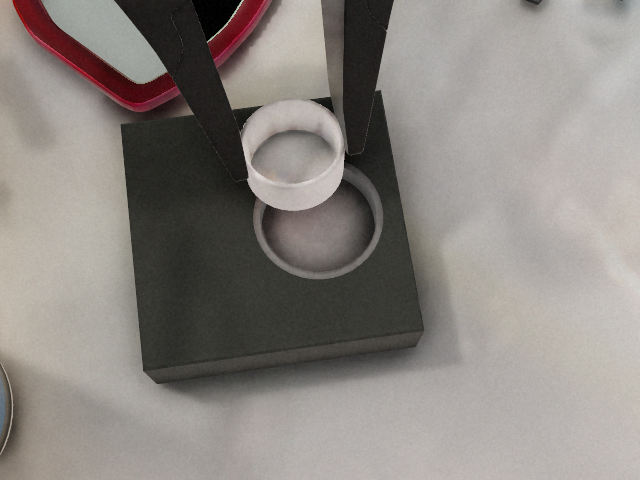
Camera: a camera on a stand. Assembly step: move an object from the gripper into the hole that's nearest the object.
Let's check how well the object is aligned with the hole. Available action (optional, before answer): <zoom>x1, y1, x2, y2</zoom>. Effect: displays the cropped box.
<zoom>180, 30, 460, 310</zoom>
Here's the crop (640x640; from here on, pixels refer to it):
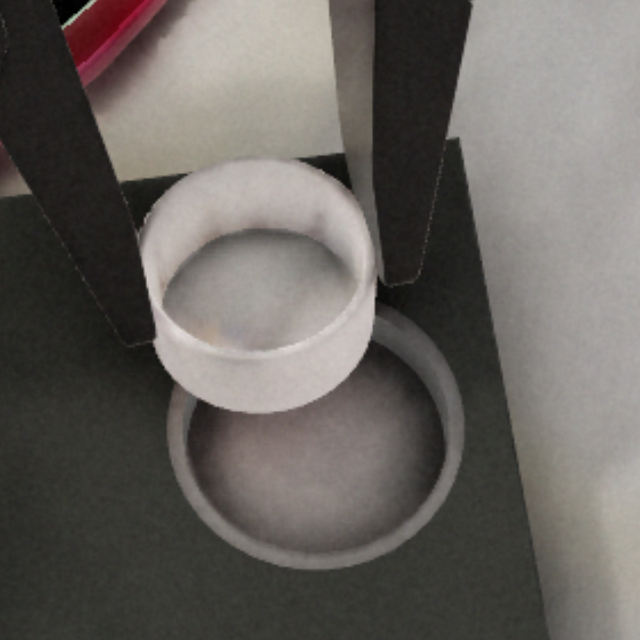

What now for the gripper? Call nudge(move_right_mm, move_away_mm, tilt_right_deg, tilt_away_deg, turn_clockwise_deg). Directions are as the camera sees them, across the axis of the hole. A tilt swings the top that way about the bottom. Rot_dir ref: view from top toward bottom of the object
nudge(6.2, -11.6, 2, -10, 0)

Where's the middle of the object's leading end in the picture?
[262, 319]

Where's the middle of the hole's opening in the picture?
[316, 426]

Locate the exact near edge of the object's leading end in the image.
[263, 417]

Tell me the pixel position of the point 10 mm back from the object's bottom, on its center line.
[257, 275]

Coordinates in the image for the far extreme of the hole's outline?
[311, 301]

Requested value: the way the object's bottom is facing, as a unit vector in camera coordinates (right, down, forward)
[0.03, 0.45, 0.89]

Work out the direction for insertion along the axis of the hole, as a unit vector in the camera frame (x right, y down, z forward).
[0.00, 0.29, 0.96]

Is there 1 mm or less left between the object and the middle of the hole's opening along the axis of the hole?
No

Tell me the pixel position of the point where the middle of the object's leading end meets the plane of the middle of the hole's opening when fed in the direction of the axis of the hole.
[263, 339]

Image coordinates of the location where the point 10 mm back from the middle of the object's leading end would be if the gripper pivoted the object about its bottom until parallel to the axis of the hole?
[260, 288]
